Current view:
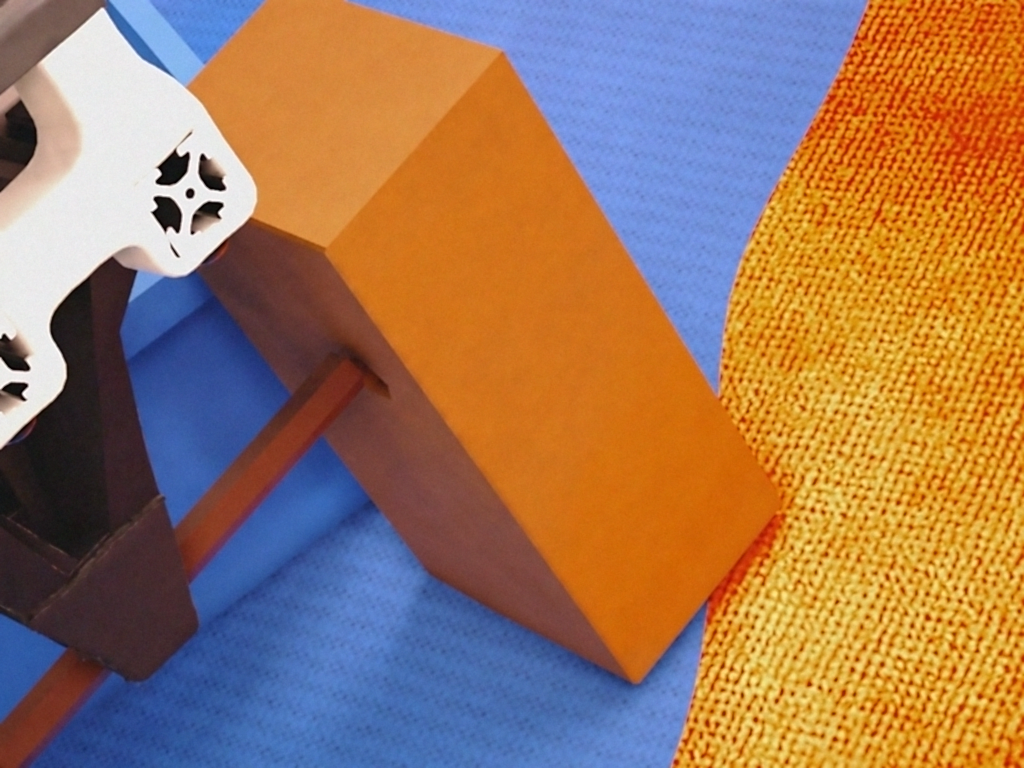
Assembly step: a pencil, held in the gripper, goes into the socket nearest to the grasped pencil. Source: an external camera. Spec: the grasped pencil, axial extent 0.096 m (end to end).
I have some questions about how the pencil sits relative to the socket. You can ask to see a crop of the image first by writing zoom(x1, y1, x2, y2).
zoom(210, 190, 460, 440)
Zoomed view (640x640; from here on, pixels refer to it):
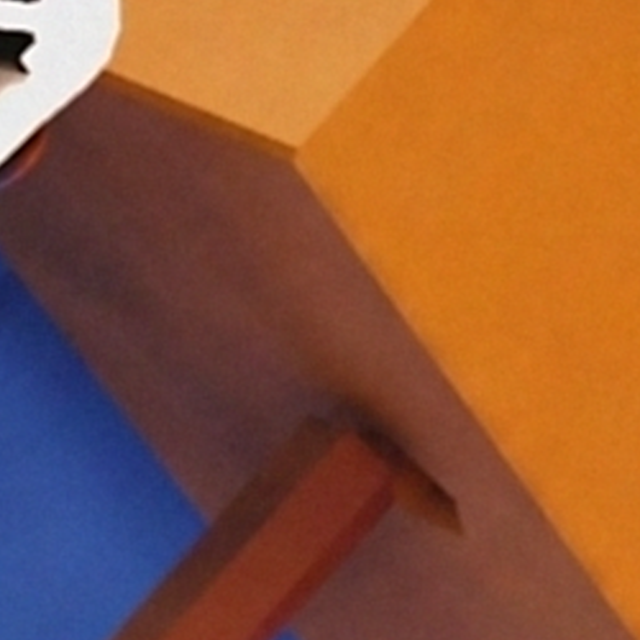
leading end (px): (355, 453)
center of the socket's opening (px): (399, 474)
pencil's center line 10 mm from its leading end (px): (241, 581)
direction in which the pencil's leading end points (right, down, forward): [0.62, -0.72, 0.31]
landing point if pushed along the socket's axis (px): (381, 424)
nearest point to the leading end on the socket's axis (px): (374, 503)
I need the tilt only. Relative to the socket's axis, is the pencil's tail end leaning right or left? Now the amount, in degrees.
0 degrees
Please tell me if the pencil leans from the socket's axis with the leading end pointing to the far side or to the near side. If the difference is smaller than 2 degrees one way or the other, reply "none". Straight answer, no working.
none
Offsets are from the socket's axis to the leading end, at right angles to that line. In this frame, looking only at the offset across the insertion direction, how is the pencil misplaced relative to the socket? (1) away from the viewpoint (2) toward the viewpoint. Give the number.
2
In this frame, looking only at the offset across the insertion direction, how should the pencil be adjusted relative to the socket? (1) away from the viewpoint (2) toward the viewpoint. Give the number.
1
